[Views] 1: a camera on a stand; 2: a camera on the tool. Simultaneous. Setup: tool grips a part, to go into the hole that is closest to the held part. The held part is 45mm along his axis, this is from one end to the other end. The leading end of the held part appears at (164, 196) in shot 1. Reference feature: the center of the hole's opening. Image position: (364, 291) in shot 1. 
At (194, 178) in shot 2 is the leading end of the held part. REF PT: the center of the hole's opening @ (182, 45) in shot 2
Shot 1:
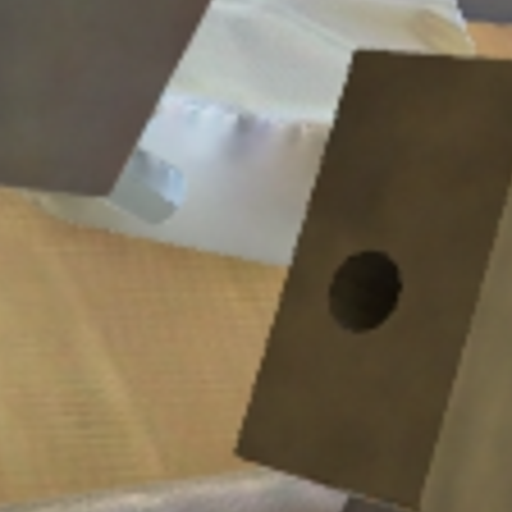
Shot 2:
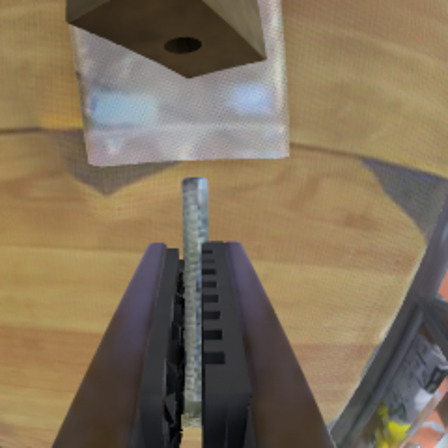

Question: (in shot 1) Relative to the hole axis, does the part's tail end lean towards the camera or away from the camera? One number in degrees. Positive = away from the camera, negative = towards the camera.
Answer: +3
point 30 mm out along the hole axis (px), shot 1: (133, 178)
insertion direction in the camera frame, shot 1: [0.65, 0.29, 0.70]
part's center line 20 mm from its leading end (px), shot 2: (195, 289)
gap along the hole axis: 26.4 mm
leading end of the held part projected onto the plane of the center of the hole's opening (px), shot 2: (183, 46)
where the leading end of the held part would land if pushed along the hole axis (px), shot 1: (363, 293)

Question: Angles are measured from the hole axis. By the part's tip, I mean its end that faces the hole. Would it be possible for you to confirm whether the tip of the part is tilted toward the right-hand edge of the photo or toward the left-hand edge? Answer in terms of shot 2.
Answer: It is tilted toward the right-hand edge.

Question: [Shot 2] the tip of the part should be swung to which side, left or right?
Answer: left
